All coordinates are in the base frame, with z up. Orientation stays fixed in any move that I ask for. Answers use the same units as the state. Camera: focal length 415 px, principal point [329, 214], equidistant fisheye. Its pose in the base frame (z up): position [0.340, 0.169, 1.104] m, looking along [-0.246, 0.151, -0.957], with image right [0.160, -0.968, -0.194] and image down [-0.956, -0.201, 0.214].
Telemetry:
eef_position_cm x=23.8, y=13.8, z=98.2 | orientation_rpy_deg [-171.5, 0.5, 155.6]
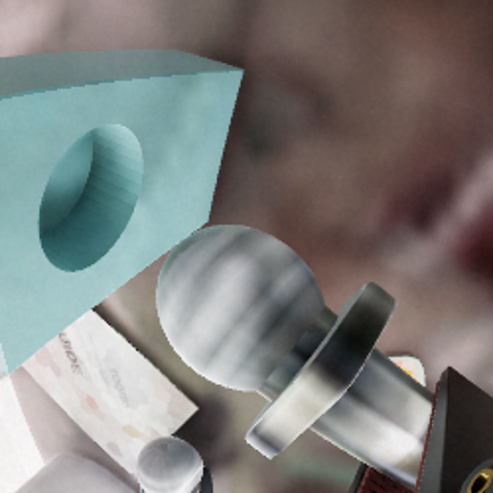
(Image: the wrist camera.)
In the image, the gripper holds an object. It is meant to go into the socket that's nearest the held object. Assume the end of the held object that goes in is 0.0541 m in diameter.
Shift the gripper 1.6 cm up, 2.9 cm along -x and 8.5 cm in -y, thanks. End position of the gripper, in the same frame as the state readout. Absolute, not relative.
x=20.9, y=5.3, z=99.8

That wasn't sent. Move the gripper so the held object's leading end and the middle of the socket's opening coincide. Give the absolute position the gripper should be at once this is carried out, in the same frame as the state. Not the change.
x=25.4, y=16.6, z=99.6
